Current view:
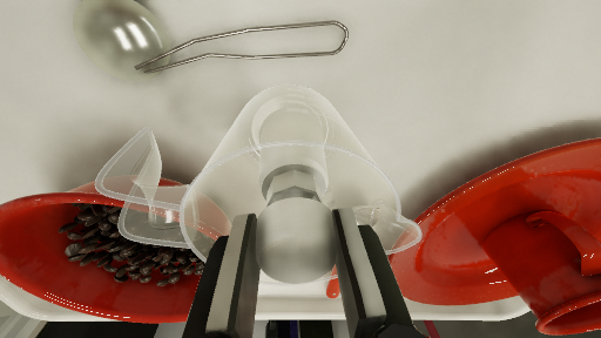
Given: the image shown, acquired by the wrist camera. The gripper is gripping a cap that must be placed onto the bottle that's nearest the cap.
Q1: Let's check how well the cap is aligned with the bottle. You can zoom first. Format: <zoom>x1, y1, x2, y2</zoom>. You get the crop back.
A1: <zoom>230, 160, 370, 300</zoom>
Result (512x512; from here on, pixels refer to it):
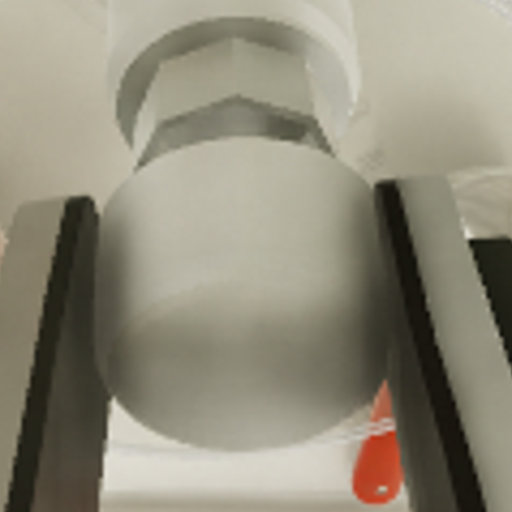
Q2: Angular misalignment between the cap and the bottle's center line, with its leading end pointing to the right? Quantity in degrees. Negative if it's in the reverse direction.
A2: +0.6
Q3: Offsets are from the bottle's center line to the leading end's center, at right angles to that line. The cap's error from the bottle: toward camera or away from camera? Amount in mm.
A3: Toward camera, 3.0 mm.
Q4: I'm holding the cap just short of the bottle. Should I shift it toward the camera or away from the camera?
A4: I should shift it away from the camera.
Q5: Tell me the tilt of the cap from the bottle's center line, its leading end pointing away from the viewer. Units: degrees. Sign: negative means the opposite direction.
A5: +4.2
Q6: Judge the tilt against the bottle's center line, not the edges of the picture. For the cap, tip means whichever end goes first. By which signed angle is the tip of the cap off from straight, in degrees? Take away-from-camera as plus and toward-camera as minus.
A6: +4.2°
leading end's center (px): (243, 250)
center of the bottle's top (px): (237, 174)
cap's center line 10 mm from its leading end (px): (246, 327)
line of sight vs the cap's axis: 47.8°
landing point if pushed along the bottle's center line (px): (238, 157)
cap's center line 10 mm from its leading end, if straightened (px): (247, 332)
